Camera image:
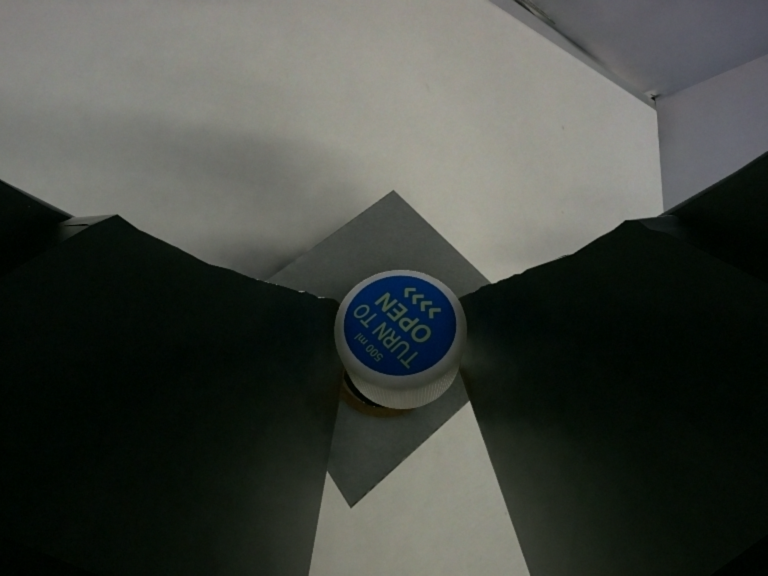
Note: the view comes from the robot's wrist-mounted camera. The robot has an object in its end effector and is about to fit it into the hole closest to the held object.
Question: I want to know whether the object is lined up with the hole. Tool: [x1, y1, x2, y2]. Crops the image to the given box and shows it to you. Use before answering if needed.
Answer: [300, 250, 520, 470]
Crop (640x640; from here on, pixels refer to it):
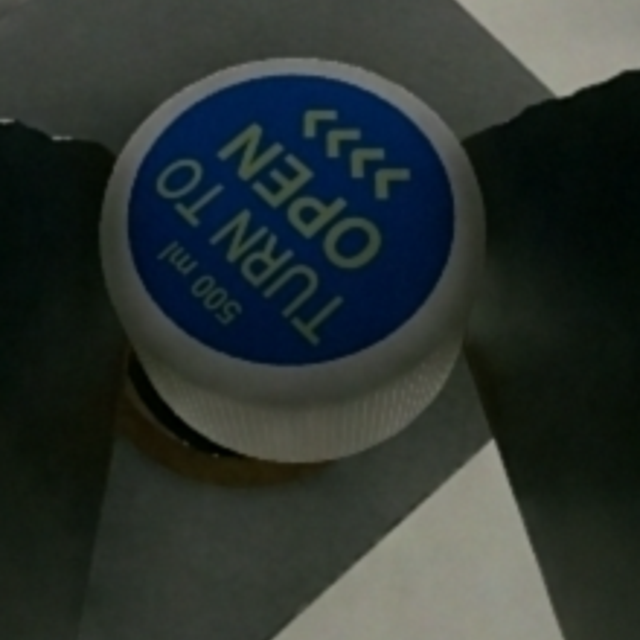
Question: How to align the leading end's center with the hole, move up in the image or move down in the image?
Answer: up
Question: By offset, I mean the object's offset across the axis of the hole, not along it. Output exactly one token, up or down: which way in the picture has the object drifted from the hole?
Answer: down
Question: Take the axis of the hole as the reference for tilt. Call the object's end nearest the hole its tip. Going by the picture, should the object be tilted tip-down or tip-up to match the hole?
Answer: tip-up
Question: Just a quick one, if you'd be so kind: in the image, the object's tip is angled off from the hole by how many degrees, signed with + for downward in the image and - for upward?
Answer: +13°
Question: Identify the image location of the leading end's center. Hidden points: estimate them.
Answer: x=295, y=289
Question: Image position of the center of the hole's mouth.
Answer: x=244, y=304
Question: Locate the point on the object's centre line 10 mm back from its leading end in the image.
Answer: x=291, y=239
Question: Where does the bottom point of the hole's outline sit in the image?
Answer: x=244, y=458
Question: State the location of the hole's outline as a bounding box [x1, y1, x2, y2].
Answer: [103, 167, 390, 457]
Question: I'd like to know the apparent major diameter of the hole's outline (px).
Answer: 292
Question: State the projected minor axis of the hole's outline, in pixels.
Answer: 285
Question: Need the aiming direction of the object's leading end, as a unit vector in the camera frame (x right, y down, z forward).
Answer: [0.08, 0.56, 0.82]
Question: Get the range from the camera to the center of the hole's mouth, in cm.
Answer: 10.9 cm
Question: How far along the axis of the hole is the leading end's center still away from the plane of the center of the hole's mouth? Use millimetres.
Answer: Hard to tell when looking along the axis: about 21 to 33 mm. A side view would help.
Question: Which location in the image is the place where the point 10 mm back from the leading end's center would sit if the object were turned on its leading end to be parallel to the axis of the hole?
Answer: x=291, y=265
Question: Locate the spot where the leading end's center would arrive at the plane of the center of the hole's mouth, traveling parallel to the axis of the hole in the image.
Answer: x=302, y=327
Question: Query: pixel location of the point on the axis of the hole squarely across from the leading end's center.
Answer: x=223, y=260
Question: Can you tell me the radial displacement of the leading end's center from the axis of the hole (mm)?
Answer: 7.1
